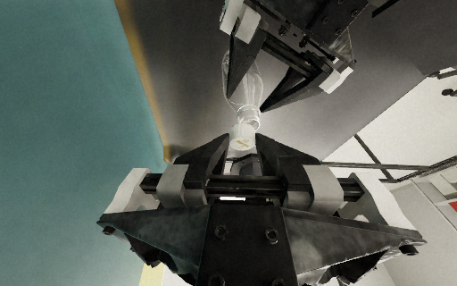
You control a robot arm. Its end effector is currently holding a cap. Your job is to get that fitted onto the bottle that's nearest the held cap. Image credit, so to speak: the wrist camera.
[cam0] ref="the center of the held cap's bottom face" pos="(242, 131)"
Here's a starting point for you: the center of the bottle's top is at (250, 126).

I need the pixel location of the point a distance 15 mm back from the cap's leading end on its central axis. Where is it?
(242, 141)
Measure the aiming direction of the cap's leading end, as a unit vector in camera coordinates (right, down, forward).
[0.05, -0.83, 0.56]
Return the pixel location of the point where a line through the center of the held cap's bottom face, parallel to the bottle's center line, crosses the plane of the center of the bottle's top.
(241, 125)
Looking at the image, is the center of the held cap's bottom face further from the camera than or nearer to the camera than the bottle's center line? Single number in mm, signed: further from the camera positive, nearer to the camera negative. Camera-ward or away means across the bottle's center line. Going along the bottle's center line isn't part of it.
-4.4
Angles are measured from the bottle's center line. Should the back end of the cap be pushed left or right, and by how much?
Right, 6°
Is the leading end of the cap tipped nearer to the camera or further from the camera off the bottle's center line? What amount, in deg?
Nearer, 3°
